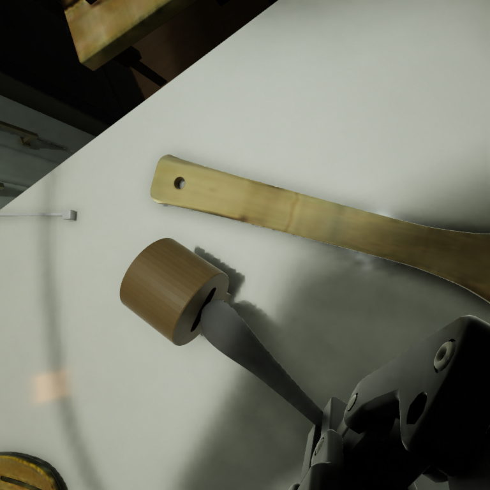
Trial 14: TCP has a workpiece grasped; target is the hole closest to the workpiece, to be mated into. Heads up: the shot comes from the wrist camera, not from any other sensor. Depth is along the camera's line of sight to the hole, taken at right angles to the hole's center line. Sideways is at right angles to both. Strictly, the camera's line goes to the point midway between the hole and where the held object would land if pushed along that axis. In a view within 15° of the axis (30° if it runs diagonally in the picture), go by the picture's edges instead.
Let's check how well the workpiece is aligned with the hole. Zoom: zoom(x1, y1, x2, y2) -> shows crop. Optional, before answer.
zoom(130, 230, 310, 410)
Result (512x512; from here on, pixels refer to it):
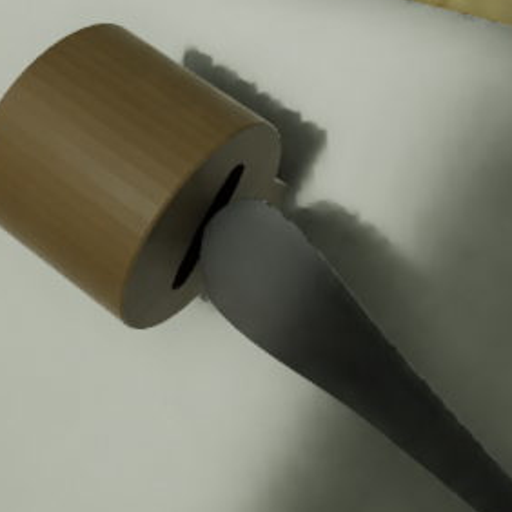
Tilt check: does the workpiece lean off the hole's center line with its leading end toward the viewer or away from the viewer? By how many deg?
17° away
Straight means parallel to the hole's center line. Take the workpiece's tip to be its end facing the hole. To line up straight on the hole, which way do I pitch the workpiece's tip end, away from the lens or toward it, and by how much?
Toward the lens, 17°
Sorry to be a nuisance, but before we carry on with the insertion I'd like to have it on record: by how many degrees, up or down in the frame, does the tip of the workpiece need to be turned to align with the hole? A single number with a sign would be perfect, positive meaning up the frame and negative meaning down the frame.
-5°
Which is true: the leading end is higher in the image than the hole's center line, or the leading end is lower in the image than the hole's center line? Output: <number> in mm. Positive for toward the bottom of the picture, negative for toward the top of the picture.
0
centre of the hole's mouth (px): (207, 227)
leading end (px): (209, 226)
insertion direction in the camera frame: [-0.80, -0.49, 0.35]
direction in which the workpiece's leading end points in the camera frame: [-0.65, -0.44, 0.62]
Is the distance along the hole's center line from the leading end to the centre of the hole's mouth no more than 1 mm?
yes
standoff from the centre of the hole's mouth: 0 mm
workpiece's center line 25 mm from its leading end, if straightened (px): (318, 304)
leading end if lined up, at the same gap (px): (208, 228)
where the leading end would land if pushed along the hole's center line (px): (208, 225)
